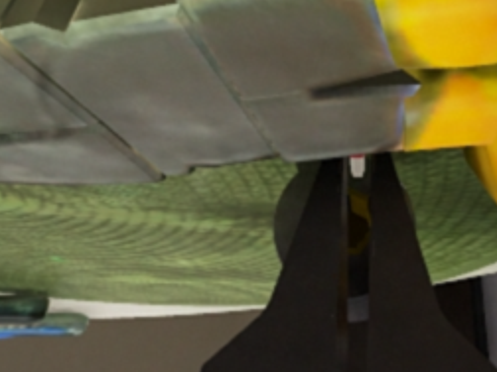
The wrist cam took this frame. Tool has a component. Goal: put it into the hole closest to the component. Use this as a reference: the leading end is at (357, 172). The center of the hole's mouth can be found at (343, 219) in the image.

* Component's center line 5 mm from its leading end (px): (356, 159)
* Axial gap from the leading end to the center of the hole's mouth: 2.4 mm

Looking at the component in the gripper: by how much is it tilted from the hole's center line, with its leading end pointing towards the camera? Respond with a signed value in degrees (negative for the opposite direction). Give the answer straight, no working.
2

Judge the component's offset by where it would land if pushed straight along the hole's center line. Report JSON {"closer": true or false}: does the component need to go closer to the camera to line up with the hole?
{"closer": true}

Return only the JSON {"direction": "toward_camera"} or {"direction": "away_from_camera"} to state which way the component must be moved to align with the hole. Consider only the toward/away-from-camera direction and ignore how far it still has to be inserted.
{"direction": "toward_camera"}
